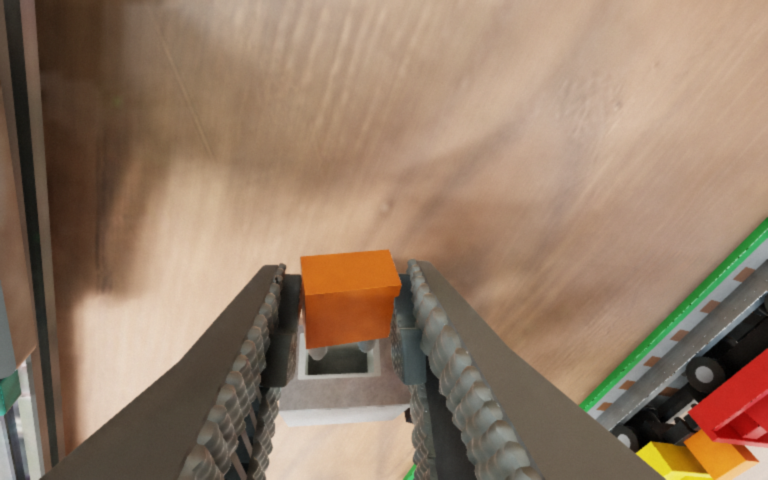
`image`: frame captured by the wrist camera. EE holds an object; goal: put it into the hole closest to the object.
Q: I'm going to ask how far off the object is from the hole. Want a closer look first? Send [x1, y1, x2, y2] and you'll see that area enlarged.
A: [250, 260, 470, 480]
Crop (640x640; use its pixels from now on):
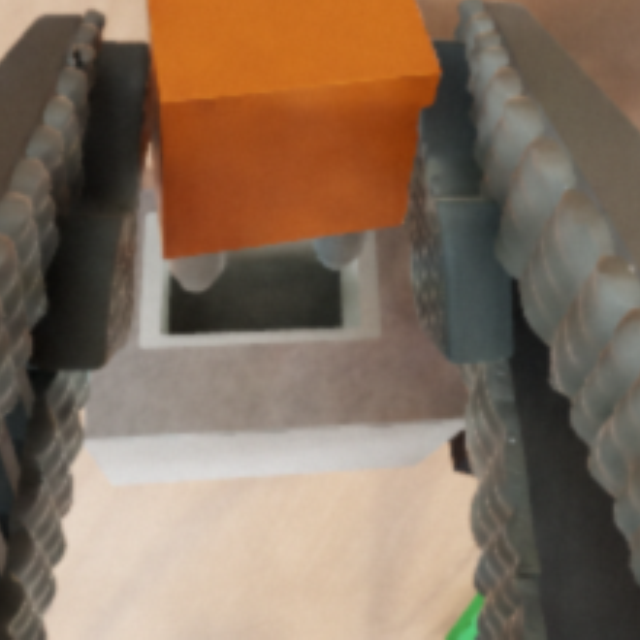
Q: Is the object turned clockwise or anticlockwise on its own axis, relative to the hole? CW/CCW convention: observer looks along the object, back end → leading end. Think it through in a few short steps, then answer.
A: Across its leading end, its midline runs from [174, 280] to [356, 252]
Matched to the hole, that would run from [174, 268] to [358, 263]
So it's rolled about 8° anticlockwise
Answer: anticlockwise
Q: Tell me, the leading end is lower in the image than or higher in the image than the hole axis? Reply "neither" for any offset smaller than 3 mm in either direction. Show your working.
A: Leading end at [267, 265], hole at [261, 274]
Gap along the axis ≈ 16.9 mm
Pushed straight in, it lands at [261, 306]
Its miss has a component of 32.5 px toward the bottom of the picture
Scale that way ≈ 8.73 px/mm
Offset = 32.5 / 8.73 = 3.7 mm
Answer: lower
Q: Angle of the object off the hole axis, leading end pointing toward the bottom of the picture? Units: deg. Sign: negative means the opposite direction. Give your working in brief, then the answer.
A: Leading end at [267, 265]
30 mm back along its center line: [287, 77]
If it were straight, that would be at [283, 159]
The difference has a component of 86.8 px toward the top of the picture
At about 11.46 px/mm, that's 86.8 / 11.46 = 7.6 mm
Its back end leans asin(7.6 / 30) = 15° that way, so its leading end points toward the bottom of the picture
Answer: +15
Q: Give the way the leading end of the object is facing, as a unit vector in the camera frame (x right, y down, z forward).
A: [-0.13, 0.73, 0.67]
